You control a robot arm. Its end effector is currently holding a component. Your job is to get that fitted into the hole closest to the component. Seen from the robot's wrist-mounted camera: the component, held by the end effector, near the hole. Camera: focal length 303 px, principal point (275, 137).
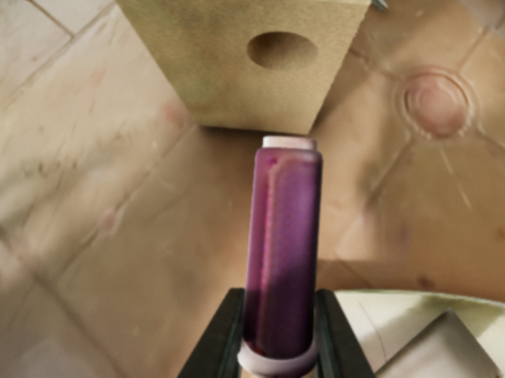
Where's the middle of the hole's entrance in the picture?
(282, 53)
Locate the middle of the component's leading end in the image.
(290, 138)
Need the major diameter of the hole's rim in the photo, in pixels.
72
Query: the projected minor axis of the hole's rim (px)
39
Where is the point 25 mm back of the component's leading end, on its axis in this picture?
(285, 223)
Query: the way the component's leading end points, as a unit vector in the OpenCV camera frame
[0.07, -1.00, 0.07]
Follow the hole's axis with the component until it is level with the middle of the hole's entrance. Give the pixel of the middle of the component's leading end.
(296, 48)
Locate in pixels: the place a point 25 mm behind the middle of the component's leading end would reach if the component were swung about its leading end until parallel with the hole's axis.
(284, 225)
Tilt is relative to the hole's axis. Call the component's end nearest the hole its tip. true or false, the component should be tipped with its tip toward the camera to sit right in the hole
false
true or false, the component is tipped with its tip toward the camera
true
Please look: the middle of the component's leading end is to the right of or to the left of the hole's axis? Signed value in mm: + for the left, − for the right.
-4.7
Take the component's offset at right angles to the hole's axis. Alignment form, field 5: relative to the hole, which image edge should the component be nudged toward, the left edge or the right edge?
Left edge
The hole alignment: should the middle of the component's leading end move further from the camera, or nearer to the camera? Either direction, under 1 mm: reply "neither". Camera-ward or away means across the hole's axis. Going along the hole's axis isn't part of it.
further
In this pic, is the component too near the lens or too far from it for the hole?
Too near
